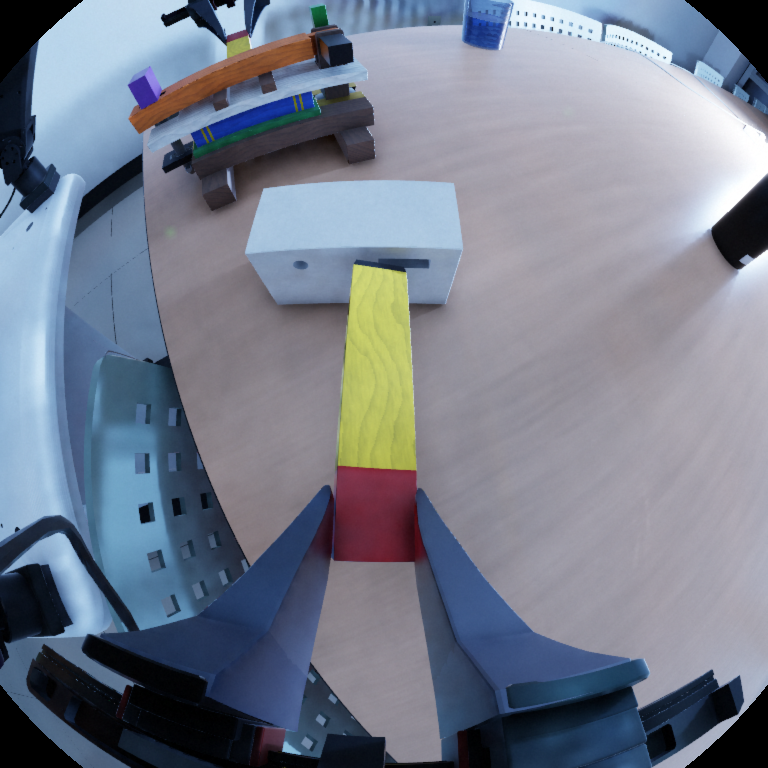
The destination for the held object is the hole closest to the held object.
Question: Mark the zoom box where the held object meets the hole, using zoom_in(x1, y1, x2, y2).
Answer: zoom_in(240, 200, 530, 490)
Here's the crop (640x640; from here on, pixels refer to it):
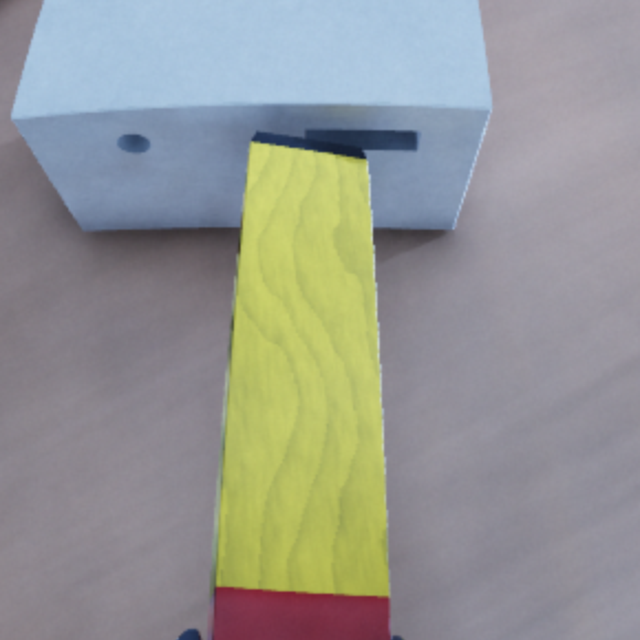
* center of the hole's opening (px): [362, 139]
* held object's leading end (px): [309, 140]
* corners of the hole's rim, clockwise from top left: [303, 129], [421, 131], [417, 151], [304, 149]
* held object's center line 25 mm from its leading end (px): [306, 223]
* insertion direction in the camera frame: [0.02, -0.97, 0.25]
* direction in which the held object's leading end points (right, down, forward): [0.02, -0.89, 0.45]
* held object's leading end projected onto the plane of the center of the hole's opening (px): [309, 113]
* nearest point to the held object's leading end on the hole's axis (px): [362, 166]
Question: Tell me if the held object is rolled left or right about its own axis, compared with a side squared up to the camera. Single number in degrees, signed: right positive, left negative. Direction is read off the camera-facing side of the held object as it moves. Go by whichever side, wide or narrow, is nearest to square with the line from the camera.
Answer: 10
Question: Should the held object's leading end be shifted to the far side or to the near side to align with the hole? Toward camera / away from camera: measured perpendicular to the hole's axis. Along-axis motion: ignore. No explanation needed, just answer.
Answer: far side
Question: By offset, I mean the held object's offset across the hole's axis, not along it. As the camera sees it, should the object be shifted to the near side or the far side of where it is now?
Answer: the far side
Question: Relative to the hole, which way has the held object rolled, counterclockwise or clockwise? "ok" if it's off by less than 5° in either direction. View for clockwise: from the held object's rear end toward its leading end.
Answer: clockwise
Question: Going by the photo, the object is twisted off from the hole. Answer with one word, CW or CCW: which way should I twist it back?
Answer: CCW
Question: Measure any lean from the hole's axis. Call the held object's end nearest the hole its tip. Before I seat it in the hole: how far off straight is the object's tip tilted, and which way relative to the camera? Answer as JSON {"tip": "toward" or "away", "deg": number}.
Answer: {"tip": "away", "deg": 13}
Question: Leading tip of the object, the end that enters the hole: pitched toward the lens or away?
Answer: Away
